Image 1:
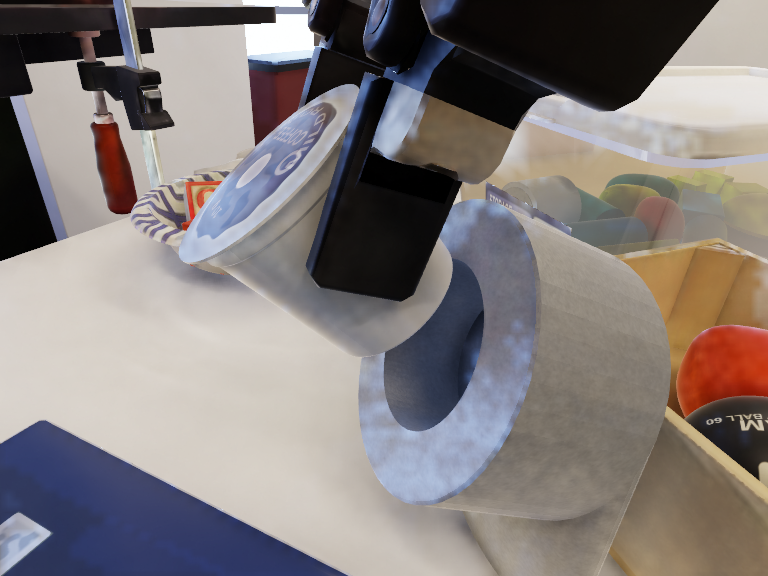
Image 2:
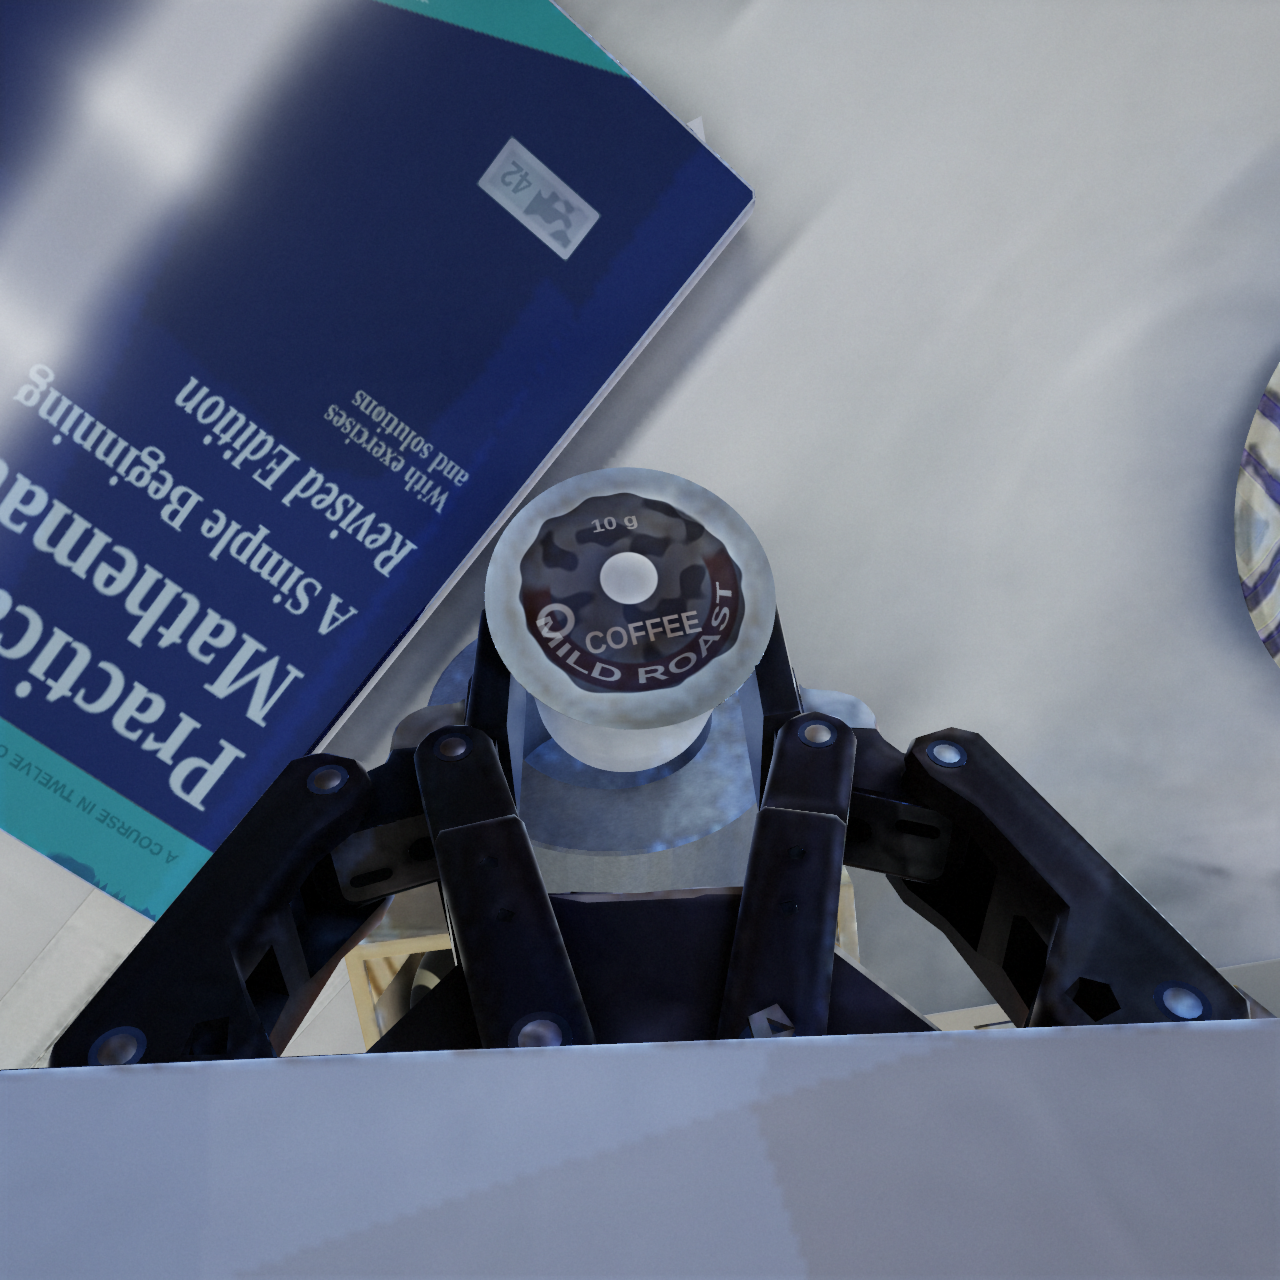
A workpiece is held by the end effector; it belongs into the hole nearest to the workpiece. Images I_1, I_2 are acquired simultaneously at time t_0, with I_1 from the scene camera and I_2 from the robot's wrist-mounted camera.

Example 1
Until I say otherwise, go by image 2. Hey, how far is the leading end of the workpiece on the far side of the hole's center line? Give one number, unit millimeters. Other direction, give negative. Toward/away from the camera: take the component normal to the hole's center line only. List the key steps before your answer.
Image 2: leading end at (624, 688), hole at (608, 710)
Image 1: leading end at (391, 297), hole at (427, 341)
Let g be the gap along the axis, d the offset away from image 2's camera, and s the offset to the right in image 2
s ≈ 3.5 mm
In image 2 it looks 4.7 mm out along the axis: 0.72 g + 0.7 d - 0.01 s = 4.7
In image 1 it looks -8.5 mm across the axis (down is positive): 0.87 d - 0.49 s = -8.5
Solving: g = 14.2 mm, d = -7.8 mm
=> -7.8

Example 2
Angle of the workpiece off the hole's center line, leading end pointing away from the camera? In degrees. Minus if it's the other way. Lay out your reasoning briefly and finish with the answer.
If it were straight, the workpiece would be seen about 47° from end-on
It's seen about 22° from end-on
Its back end leans 47 - 22 = 25° toward the camera, so its leading end points away from the camera
=> 25

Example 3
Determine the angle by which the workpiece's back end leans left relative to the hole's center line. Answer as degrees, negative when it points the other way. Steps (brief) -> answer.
Leading end at (624, 688)
30 mm back along its center line: (628, 628)
If it were straight, that would be at (626, 574)
The difference has a component of 2.5 px right
At about 5.29 px/mm, that's 2.5 / 5.29 = 0.5 mm
Its back end leans asin(0.5 / 30) = 1° that way, so its leading end points left
=> -1

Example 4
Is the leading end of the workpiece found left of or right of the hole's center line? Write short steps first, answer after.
Leading end at (624, 688), hole at (608, 710)
Gap along the axis ≈ 14.1 mm
Pushed straight in, it lands at (623, 735)
Its miss has a component of 15.8 px right
Scale that way ≈ 4.53 px/mm
Offset = 15.8 / 4.53 = 3.5 mm
=> right
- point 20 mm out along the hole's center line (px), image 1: (361, 323)
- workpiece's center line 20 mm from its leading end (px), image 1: (342, 246)
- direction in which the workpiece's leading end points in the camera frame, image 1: [0.59, 0.61, 0.53]
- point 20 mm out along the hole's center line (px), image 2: (608, 642)
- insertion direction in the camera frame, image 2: [-0.02, 0.76, 0.65]
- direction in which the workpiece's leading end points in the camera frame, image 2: [-0.04, 0.41, 0.91]
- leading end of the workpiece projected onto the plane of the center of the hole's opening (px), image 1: (436, 311)

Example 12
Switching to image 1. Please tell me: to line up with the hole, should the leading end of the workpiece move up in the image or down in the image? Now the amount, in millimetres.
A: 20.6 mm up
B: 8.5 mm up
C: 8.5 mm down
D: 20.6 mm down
C

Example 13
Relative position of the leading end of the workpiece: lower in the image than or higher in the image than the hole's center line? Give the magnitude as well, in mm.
8.5 mm higher
